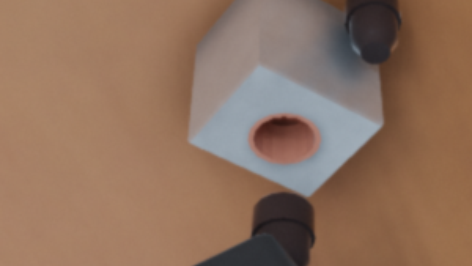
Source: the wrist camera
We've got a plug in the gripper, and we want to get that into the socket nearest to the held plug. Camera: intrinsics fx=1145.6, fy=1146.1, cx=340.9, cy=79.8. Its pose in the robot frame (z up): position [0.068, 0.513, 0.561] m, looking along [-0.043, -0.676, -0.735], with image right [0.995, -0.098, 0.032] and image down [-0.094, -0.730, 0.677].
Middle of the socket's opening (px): (284, 139)
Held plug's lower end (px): (283, 208)
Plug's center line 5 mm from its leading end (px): (283, 235)
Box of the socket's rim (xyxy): [253, 117, 315, 160]
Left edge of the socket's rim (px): (253, 139)
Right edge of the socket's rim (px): (315, 139)
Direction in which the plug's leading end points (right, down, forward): [-0.02, -0.69, 0.73]
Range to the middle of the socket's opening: 18.0 cm
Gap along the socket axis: 16 mm
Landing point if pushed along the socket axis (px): (284, 127)
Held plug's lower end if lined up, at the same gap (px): (283, 219)
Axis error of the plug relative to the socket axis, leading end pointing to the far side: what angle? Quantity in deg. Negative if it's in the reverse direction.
-1
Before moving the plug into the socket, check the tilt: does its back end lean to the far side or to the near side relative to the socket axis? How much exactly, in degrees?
Far side, 1°
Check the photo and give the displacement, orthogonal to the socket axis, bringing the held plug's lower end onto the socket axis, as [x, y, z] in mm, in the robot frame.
[-0.3, -2.5, 0.0]
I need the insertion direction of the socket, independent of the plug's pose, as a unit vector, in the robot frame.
[0.00, 0.00, -1.00]
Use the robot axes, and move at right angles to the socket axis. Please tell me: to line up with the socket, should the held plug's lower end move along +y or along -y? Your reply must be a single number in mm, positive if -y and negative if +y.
3
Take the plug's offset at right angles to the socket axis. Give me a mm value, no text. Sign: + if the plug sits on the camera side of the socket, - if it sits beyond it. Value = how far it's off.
3
